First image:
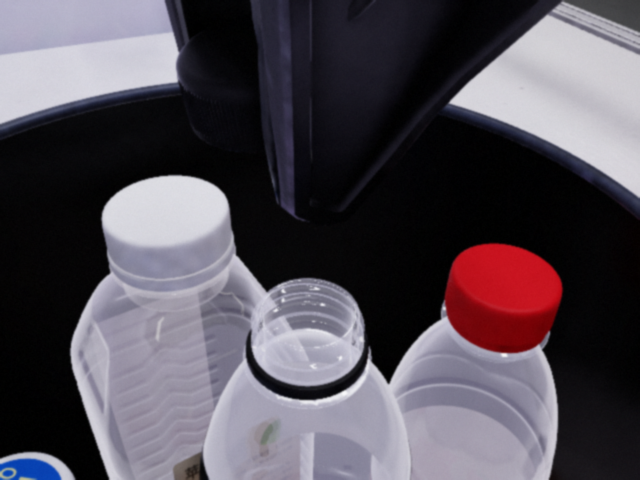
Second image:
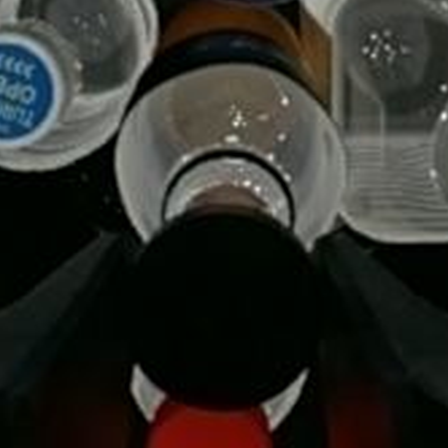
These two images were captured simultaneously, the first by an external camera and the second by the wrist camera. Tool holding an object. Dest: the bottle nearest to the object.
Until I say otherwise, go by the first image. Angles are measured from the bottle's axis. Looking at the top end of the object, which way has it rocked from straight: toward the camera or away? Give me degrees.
Toward the camera, 4.6°
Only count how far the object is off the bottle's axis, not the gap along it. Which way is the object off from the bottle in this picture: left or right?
left
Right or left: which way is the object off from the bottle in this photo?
It's off to the left.
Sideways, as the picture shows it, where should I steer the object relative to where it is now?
Further right
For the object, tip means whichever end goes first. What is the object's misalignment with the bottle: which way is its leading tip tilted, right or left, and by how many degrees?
Right, 8.4 degrees
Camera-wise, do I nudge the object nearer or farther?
farther
